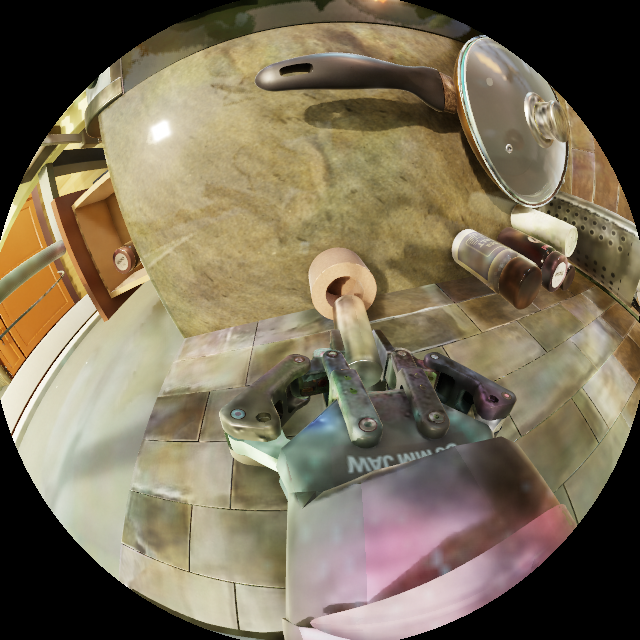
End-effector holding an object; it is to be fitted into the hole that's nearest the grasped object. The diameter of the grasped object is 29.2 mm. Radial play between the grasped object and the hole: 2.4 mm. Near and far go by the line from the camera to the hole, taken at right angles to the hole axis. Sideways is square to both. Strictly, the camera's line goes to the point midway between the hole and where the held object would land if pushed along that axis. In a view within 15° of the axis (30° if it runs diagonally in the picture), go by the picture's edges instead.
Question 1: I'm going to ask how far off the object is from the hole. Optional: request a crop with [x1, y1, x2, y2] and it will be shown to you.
[260, 220, 440, 400]
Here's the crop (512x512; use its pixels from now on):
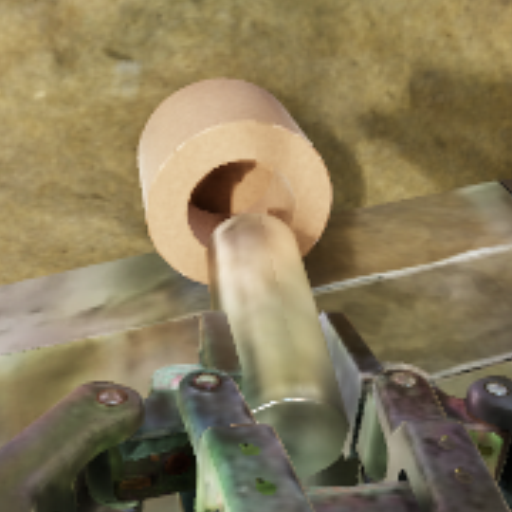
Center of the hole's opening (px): (241, 210)
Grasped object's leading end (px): (251, 251)
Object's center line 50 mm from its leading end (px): (272, 359)
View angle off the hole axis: 31°
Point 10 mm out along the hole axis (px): (248, 226)
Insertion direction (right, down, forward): [-0.10, -0.58, 0.81]
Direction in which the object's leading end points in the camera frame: [-0.01, -0.59, 0.81]
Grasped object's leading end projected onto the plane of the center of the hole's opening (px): (250, 248)

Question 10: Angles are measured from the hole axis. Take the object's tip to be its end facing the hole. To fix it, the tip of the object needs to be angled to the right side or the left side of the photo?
It needs to be angled to the left side.

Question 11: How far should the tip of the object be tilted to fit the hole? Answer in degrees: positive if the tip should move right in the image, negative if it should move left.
-5°

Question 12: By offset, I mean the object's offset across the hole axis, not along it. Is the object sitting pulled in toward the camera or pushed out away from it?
Pushed out away from the camera, 14.4 mm.

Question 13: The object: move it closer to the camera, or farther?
Closer
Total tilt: 5°
